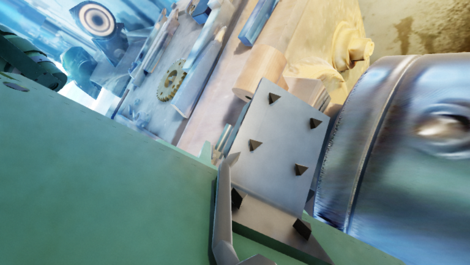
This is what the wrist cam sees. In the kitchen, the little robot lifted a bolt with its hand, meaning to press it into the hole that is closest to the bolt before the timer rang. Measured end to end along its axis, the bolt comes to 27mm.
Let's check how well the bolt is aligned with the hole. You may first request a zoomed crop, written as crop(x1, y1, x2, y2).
crop(180, 60, 290, 170)
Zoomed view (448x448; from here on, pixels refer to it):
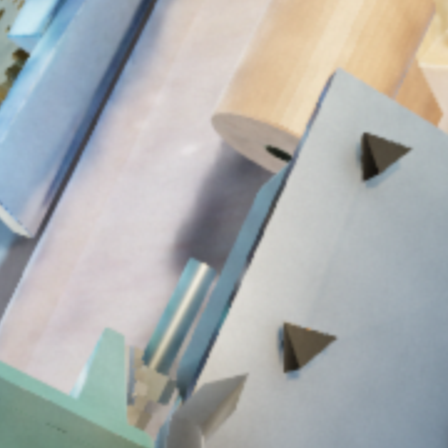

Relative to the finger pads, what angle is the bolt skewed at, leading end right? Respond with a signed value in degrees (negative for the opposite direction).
-1

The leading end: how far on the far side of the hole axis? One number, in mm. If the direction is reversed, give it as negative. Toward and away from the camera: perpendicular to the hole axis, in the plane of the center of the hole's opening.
-5.3

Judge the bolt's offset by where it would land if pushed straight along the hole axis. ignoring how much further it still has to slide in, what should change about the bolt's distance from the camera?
make it farther

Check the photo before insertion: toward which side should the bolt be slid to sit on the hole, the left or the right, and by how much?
The right, 3.9 mm

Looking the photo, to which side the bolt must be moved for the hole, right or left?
Right

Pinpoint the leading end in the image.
(203, 265)

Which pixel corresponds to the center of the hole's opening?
(280, 154)

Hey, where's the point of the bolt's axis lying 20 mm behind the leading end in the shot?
(157, 359)

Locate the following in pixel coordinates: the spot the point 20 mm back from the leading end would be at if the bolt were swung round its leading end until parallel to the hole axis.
(157, 359)

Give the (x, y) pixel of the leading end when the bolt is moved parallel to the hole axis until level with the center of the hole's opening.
(265, 138)
